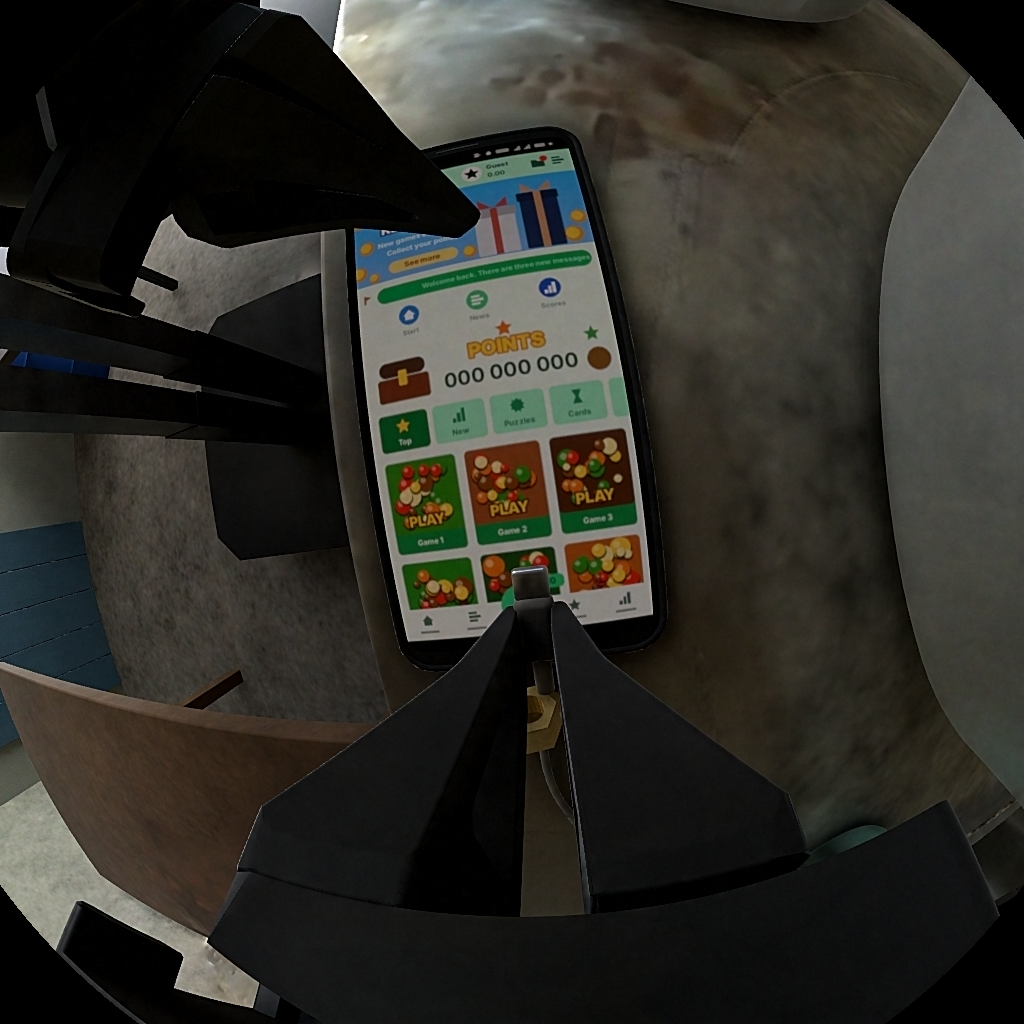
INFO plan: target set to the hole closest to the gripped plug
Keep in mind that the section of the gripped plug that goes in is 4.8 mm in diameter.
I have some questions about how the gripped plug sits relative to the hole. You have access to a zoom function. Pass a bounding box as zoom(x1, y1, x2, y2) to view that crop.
zoom(420, 600, 620, 800)
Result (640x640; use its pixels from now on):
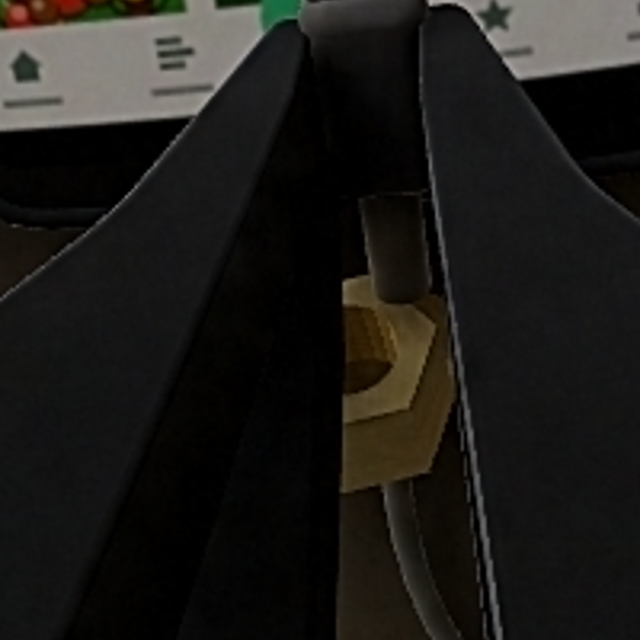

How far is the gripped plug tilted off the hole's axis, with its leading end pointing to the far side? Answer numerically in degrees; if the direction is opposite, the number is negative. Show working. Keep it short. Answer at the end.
If it were straight, the gripped plug would be seen about 31° from end-on
It's seen about 45° from end-on
Its back end leans 45 - 31 = 14° to the far side, so its leading end points to the near side
Final answer: -14

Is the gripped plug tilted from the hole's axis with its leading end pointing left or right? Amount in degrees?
left, 5 deg

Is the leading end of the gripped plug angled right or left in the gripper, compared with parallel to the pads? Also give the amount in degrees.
0 deg

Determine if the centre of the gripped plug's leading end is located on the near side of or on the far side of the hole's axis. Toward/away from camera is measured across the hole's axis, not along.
far side

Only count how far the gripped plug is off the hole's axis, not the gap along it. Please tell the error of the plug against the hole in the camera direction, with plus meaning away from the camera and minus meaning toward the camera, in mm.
+3.2 mm
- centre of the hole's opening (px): (345, 349)
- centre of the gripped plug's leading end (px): (401, 284)
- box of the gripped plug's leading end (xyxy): [372, 264, 431, 305]
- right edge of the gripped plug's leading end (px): (430, 278)
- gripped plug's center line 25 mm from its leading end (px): (367, 41)
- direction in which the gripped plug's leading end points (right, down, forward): [0.14, 0.92, 0.37]
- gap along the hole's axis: 2.2 mm
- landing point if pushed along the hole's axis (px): (405, 297)
